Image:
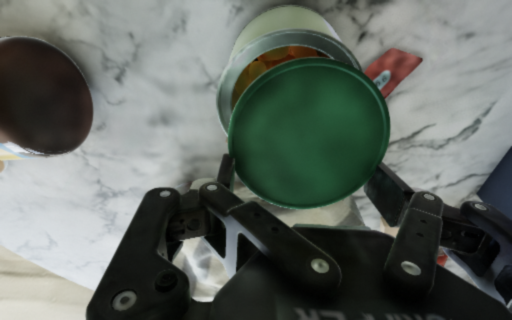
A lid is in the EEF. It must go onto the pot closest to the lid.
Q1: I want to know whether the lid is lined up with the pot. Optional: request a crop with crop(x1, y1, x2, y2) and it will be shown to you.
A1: crop(130, 0, 430, 300)
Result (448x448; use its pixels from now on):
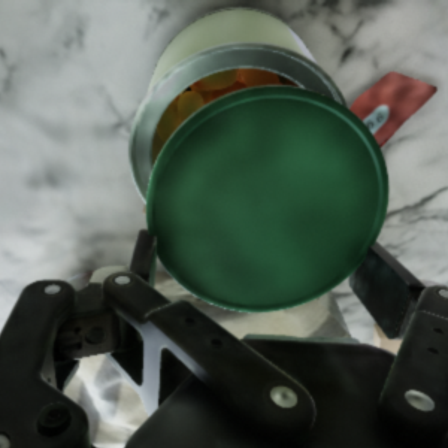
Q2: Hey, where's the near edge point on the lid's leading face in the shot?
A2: [244, 87]
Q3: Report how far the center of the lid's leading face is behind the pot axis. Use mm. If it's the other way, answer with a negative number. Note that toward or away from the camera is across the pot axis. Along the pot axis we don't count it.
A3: 13
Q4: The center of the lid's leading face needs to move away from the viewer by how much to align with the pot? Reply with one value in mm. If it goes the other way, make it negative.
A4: -13
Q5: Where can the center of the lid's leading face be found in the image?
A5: [263, 209]
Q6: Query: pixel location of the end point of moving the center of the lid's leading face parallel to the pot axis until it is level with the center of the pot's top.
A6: [259, 187]
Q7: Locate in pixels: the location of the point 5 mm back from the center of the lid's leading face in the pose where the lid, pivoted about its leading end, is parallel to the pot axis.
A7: [265, 217]
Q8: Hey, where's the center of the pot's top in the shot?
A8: [236, 163]
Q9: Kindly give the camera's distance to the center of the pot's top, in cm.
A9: 15.6 cm
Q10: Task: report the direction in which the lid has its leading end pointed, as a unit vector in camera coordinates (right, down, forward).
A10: [-0.02, -0.46, 0.89]
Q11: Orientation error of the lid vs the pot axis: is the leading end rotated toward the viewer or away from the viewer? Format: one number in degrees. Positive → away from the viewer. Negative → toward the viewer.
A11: 13
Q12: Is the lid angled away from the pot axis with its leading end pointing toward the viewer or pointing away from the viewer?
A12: Away
